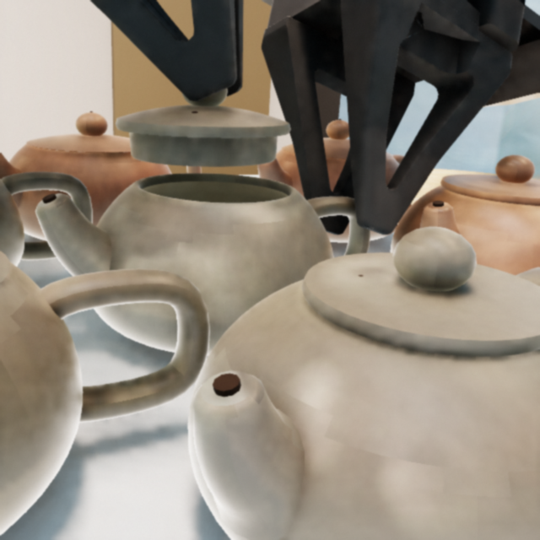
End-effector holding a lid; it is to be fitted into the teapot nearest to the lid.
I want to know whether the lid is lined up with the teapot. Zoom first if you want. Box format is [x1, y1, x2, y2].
[40, 0, 340, 300]
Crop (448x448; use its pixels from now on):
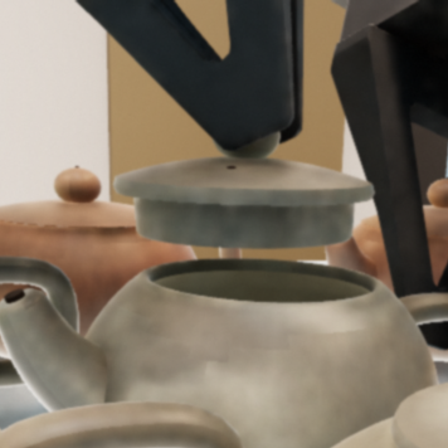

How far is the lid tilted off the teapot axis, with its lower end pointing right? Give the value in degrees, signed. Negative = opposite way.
1

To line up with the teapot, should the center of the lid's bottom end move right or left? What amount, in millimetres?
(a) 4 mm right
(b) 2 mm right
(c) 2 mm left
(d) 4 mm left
a

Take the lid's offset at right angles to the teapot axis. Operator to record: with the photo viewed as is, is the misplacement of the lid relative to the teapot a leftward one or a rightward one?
Leftward

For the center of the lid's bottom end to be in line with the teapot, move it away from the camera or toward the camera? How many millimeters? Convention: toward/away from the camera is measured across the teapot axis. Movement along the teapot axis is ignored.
toward, 1 mm

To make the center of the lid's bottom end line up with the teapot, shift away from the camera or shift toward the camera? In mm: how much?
toward, 1 mm

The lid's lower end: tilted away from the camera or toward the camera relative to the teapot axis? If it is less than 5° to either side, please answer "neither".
neither
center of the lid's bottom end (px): [245, 234]
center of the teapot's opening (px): [263, 279]
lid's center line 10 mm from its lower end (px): [245, 183]
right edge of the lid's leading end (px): [352, 236]
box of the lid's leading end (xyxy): [136, 222, 352, 249]
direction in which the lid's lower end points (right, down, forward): [-0.03, 0.95, 0.30]
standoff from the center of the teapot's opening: 9 mm
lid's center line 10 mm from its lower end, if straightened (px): [247, 183]
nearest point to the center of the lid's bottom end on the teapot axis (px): [265, 235]
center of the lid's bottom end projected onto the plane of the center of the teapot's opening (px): [244, 277]
